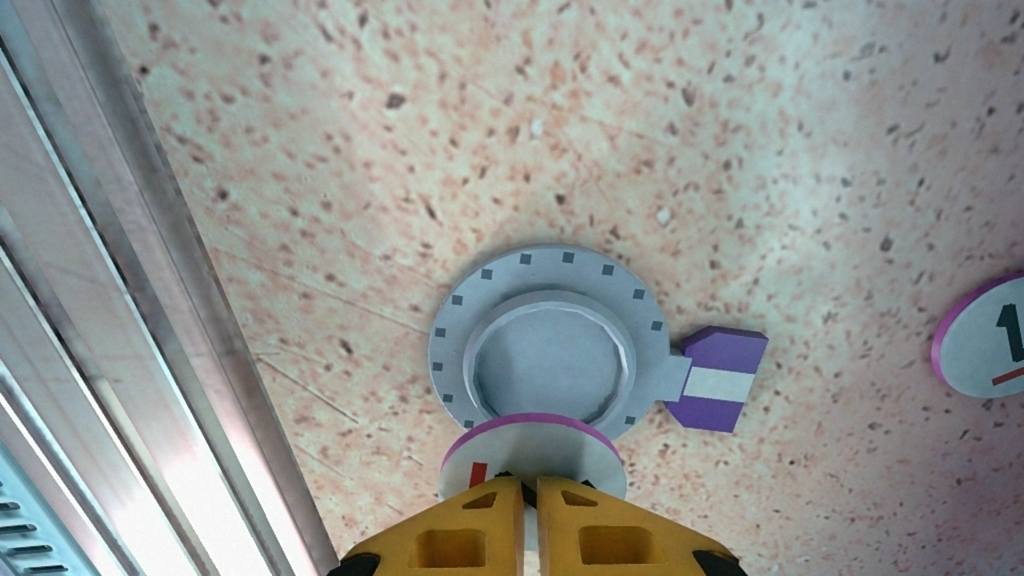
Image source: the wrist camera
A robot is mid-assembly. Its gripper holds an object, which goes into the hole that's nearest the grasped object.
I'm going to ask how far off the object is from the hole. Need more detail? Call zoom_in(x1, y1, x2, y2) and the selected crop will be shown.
zoom_in(380, 176, 780, 576)
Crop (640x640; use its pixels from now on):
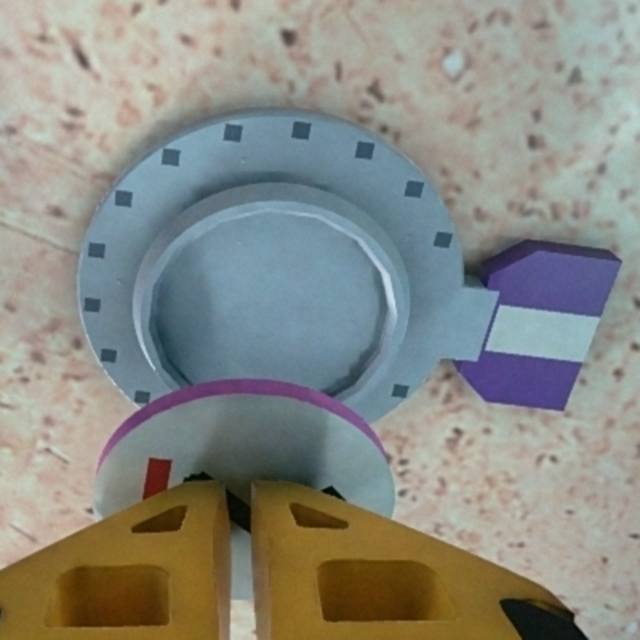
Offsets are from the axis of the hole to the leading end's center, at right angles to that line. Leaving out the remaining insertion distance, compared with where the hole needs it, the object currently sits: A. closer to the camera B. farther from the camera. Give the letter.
B
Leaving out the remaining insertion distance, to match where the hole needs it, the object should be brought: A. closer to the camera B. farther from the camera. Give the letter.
A
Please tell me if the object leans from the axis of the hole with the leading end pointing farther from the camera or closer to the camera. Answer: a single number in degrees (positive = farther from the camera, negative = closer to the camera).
-6
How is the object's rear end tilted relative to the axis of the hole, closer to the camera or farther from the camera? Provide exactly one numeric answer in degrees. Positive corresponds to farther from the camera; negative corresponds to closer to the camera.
+6
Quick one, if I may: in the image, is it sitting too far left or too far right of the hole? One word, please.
left
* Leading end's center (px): x=242, y=487
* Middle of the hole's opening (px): x=272, y=322
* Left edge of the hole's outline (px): x=152, y=330
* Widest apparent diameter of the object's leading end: 293 px
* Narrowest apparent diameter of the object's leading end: 202 px
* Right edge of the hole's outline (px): x=394, y=313
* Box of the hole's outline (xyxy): [152, 213, 393, 418]
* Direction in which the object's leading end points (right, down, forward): [0.00, -0.45, 0.89]
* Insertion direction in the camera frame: [0.02, -0.35, 0.93]
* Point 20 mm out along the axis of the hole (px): x=281, y=396
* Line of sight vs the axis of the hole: 33°
